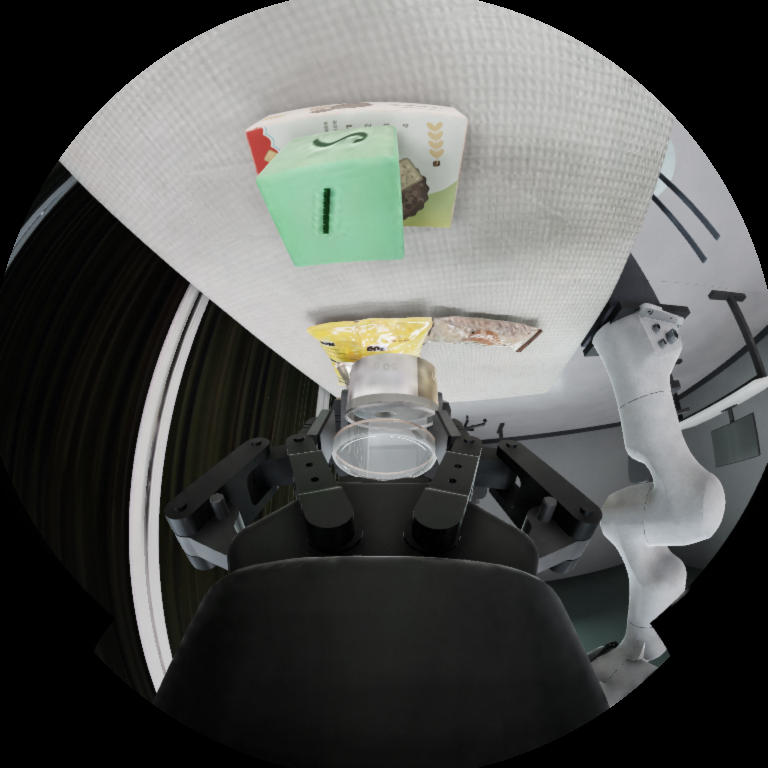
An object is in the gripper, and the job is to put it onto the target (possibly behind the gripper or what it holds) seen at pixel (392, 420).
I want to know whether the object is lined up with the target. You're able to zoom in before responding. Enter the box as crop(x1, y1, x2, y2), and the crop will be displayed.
crop(280, 320, 500, 540)
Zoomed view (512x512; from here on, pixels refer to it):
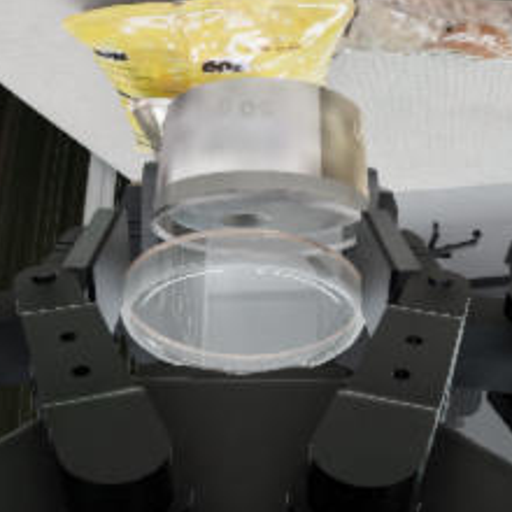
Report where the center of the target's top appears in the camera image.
(261, 234)
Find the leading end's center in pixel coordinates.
(243, 302)
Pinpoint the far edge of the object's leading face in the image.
(243, 356)
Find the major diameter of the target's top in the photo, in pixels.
221 px
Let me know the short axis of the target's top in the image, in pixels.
58 px
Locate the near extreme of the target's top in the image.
(263, 200)
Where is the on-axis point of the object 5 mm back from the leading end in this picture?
(243, 318)
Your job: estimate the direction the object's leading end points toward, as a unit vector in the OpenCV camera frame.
[0.02, -0.70, 0.71]
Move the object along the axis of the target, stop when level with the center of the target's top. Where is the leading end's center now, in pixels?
(244, 234)
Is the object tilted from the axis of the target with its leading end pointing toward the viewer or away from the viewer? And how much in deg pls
Away, 23°
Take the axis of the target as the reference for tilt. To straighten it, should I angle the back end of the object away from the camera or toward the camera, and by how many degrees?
Away from the camera, 23 degrees
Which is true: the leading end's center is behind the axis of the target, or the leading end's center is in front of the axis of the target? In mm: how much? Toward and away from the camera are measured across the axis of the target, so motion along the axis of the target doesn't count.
Can't tell exactly from this view: probably between 6.0 mm in front and 5.0 mm behind. A closer look or another angle would help.
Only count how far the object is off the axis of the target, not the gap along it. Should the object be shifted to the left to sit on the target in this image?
No
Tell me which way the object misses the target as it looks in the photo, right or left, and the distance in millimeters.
Left, 4.3 millimeters
